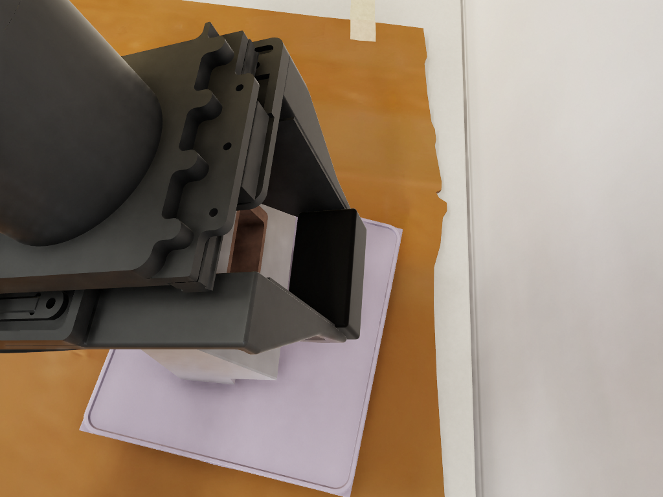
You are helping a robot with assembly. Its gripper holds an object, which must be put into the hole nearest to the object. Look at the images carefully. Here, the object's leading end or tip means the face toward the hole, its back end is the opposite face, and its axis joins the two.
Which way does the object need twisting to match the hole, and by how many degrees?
Counterclockwise, 2°
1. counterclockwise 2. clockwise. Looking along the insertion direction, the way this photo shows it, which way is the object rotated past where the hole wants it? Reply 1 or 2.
2
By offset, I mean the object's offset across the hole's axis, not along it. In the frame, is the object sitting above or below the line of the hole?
Below
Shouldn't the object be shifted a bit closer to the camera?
Yes
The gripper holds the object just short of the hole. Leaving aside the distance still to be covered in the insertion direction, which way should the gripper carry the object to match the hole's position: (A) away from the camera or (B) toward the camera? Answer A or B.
B
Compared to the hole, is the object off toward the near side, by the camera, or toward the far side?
Toward the far side, 4 mm.
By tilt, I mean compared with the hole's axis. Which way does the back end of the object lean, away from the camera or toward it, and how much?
Away from the camera, 2 degrees.
